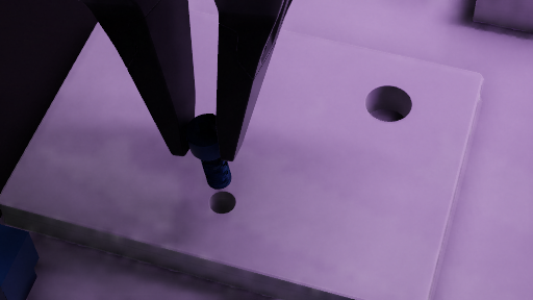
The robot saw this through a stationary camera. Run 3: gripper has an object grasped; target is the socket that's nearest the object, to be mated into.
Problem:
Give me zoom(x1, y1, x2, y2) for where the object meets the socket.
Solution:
zoom(160, 110, 280, 230)
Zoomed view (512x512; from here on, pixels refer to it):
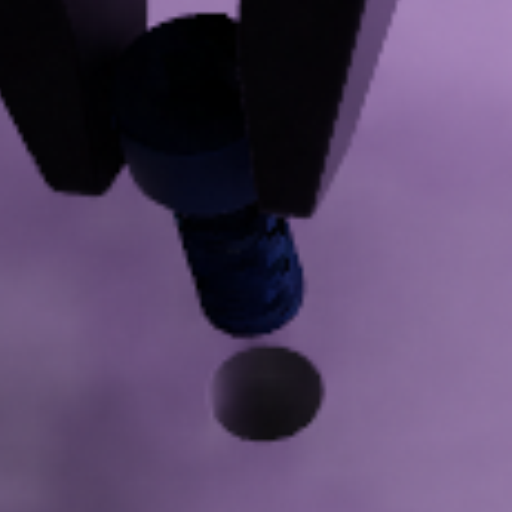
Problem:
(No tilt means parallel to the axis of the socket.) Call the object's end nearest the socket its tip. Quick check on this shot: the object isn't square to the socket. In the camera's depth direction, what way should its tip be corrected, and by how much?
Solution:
Toward the camera, 2°
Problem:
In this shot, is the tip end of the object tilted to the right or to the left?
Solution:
It's tilted to the right.
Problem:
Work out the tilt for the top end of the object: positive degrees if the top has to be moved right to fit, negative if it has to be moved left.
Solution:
+5°
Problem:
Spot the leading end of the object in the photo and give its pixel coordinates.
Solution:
(254, 296)
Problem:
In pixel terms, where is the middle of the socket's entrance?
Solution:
(265, 392)
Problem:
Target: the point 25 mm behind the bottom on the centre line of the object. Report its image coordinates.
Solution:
(202, 111)
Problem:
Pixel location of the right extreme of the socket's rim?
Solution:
(321, 386)
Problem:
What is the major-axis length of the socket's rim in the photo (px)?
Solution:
113 px
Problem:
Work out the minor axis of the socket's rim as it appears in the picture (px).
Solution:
93 px
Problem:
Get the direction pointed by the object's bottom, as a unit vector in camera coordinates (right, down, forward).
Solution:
[0.11, 0.56, 0.82]
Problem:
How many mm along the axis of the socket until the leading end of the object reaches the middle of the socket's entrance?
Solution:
13 mm
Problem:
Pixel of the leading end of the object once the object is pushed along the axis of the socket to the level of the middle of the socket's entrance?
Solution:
(264, 392)
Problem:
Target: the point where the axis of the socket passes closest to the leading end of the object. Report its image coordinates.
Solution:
(255, 297)
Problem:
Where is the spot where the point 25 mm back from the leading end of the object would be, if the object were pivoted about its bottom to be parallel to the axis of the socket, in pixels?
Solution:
(234, 100)
